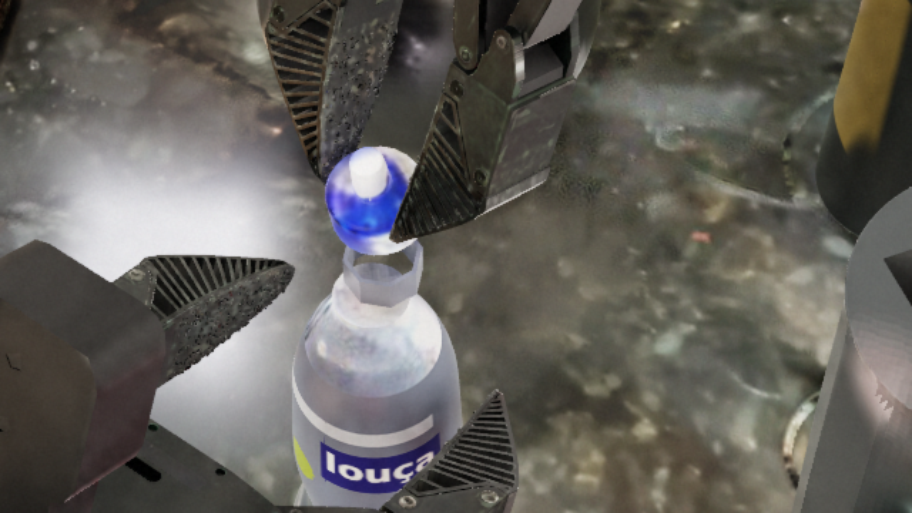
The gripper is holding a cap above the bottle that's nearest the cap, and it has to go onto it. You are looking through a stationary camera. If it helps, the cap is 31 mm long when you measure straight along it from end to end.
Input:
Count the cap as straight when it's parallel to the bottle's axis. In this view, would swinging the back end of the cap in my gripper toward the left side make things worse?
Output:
Yes

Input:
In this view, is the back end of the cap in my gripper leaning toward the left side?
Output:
Yes

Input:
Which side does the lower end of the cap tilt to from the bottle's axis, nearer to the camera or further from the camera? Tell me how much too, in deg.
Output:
Further, 6°

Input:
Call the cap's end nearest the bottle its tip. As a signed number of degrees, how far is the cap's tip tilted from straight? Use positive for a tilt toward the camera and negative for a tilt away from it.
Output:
-6°

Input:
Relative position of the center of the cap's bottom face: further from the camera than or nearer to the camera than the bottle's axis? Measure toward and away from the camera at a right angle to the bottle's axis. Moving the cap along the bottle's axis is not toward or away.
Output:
Further

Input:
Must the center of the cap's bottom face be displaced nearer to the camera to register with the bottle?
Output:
Yes

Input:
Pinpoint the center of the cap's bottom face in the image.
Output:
(380, 212)

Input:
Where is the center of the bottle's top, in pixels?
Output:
(382, 253)

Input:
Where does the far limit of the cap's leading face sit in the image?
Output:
(378, 169)

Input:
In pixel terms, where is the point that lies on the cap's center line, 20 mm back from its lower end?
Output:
(371, 179)

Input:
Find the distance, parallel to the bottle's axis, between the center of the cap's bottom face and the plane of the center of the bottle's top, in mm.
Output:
15 mm

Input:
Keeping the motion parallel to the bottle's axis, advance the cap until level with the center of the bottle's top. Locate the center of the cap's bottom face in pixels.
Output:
(381, 240)
